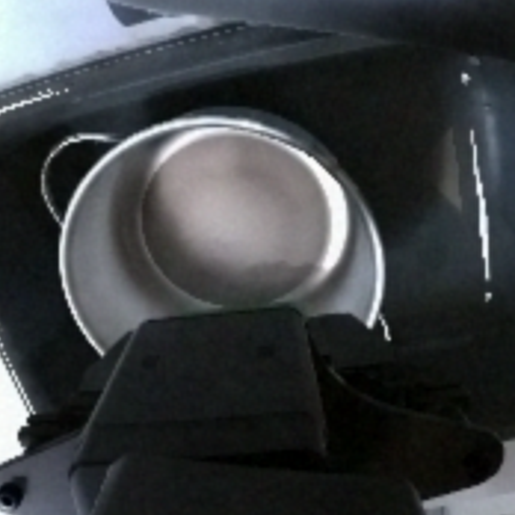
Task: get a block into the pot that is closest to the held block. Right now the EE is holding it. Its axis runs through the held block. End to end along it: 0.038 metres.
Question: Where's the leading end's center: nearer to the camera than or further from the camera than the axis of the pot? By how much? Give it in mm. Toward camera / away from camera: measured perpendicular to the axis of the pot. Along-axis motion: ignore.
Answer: 0.8 mm further
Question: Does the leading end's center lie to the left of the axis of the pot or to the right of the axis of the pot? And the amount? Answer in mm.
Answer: 14.1 mm right
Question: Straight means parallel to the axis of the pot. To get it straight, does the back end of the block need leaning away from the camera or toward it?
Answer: Away from the camera
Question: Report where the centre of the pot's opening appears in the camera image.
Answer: [217, 281]
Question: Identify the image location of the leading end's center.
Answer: [246, 347]
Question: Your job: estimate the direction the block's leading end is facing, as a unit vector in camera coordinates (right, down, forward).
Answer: [0.09, -0.07, 0.99]
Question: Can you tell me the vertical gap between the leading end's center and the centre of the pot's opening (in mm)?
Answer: 36.4
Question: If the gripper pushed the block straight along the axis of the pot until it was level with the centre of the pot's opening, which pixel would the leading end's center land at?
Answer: [254, 291]
